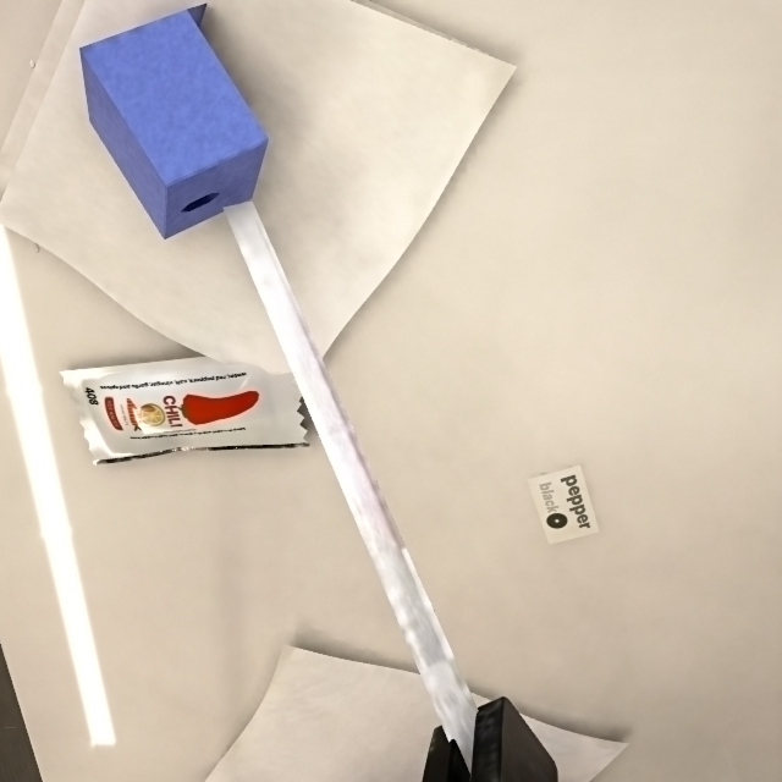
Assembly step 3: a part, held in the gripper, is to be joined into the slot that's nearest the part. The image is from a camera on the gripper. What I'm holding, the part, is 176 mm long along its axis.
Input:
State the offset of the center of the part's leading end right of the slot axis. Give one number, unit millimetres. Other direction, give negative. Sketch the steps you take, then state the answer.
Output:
Leading end at (237, 204), slot at (200, 202)
Gap along the axis ≈ 5.8 mm
Pushed straight in, it lands at (226, 187)
Its miss has a component of 30.4 px right
Scale that way ≈ 3.59 px/mm
Offset = 30.4 / 3.59 = 8.5 mm
So: 8.5

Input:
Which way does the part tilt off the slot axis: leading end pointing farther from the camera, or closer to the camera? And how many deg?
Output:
Farther, 20°

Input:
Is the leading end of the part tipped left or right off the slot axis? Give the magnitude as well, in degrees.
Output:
Right, 8°
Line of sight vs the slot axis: 71°
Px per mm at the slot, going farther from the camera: 1.3
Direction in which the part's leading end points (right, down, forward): [-0.40, -0.84, 0.36]
